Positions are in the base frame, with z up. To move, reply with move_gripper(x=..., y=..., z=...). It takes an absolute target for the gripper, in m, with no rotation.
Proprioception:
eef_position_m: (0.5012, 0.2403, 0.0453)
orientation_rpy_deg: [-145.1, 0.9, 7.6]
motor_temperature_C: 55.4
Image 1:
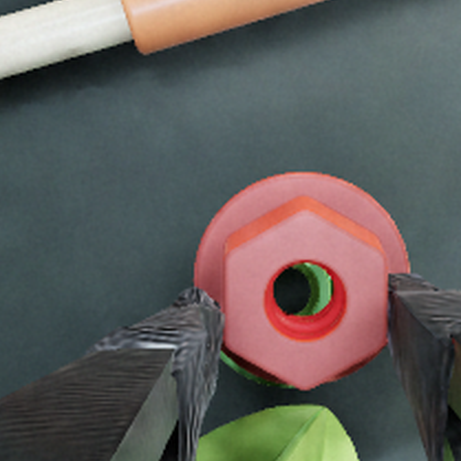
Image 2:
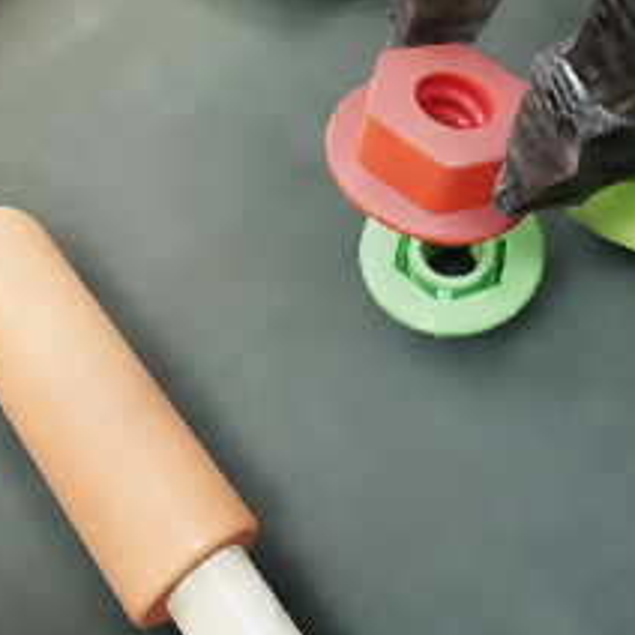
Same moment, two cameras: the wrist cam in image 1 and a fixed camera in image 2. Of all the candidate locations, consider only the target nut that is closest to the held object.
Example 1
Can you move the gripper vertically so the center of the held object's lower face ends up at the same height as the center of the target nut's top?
move_gripper(x=0.5012, y=0.2403, z=0.0190)
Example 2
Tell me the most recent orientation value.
[-145.1, 0.9, 7.6]
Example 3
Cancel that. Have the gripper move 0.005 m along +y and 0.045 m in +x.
move_gripper(x=0.5462, y=0.2453, z=0.0453)
